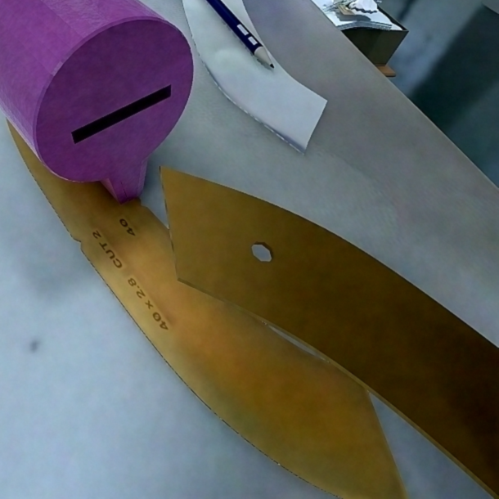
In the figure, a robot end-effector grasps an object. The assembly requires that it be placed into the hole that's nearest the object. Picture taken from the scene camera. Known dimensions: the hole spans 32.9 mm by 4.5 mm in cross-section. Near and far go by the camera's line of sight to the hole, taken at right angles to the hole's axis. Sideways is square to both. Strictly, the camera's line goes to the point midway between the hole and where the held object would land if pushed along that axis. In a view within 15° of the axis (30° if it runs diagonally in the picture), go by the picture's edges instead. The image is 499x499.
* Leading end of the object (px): [159, 167]
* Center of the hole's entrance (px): [125, 112]
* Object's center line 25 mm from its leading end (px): [234, 241]
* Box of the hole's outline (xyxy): [71, 84, 171, 144]
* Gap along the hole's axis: 22.2 mm
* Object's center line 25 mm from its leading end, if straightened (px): [233, 241]
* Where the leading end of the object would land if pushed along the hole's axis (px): [107, 115]
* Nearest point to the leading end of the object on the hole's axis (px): [177, 161]
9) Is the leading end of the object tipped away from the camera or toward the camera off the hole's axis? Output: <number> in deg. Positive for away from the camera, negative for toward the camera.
-1
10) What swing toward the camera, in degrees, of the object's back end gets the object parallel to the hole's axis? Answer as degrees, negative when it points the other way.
1
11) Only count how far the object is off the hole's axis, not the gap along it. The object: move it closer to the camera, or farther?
Farther
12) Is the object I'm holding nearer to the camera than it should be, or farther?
It's nearer than it should be.
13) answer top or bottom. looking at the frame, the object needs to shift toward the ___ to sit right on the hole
top
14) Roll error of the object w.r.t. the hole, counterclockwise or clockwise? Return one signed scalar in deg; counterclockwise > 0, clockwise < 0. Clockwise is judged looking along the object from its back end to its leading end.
-12
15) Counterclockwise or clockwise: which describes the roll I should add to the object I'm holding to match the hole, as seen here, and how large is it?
Counterclockwise, 12°.
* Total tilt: 1°
